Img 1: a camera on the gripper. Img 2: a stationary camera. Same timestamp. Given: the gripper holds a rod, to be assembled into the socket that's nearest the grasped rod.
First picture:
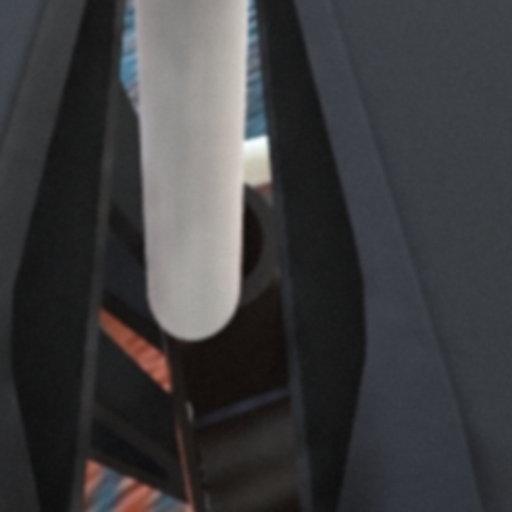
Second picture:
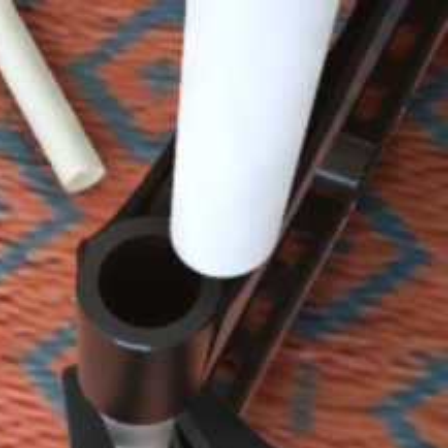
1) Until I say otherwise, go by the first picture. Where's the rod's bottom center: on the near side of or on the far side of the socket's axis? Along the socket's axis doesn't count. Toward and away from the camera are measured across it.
Near side

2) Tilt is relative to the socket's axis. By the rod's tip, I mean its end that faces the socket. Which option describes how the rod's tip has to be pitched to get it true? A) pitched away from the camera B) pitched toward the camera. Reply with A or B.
A

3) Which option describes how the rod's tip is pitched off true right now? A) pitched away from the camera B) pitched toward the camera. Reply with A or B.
B
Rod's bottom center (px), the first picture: (193, 287)
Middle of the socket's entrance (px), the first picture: (220, 239)
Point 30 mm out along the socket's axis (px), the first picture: (221, 130)
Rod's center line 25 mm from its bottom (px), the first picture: (193, 188)
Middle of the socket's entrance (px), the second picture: (149, 281)
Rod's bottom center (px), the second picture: (223, 229)
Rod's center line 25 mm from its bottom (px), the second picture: (238, 141)
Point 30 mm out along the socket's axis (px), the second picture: (159, 182)
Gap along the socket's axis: 6.4 mm
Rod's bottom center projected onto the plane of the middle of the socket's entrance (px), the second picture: (219, 248)
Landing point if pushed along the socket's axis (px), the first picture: (194, 308)
